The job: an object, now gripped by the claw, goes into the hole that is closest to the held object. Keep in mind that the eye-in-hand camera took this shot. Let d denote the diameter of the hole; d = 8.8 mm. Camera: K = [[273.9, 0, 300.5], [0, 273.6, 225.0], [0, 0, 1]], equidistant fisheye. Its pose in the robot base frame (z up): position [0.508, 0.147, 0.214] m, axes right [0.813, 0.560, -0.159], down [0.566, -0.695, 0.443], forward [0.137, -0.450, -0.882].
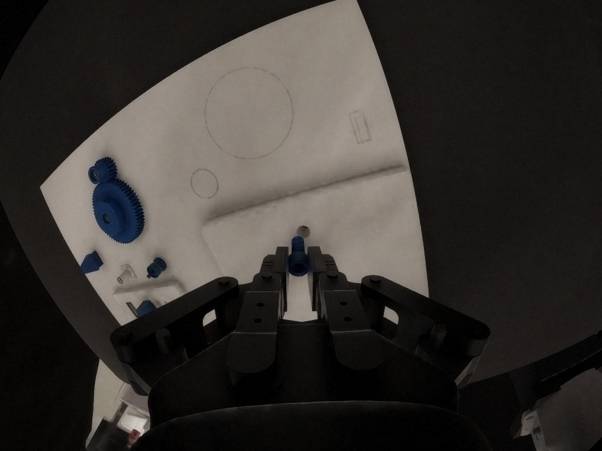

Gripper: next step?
Swing the object's tail end 11 degrees left, pivoting on its leading end. Shift the object 2 mm right and 5 mm to the near side. Then slide it straight in.
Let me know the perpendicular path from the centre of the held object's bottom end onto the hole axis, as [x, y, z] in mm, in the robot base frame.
[-0.1, 5.5, 0.0]
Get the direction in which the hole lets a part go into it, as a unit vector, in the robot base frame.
[0.00, 0.00, -1.00]
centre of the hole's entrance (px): [303, 232]
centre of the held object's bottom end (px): [297, 240]
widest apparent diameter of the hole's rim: 14 px
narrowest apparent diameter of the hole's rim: 12 px
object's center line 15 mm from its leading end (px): [298, 254]
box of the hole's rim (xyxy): [296, 225, 310, 238]
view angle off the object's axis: 33 degrees
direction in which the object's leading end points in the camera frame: [-0.02, -0.50, 0.87]
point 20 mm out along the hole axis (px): [298, 247]
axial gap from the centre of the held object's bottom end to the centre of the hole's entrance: 4 mm
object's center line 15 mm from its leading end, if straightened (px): [293, 253]
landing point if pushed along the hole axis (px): [298, 237]
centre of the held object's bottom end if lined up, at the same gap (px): [302, 235]
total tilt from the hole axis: 11 degrees
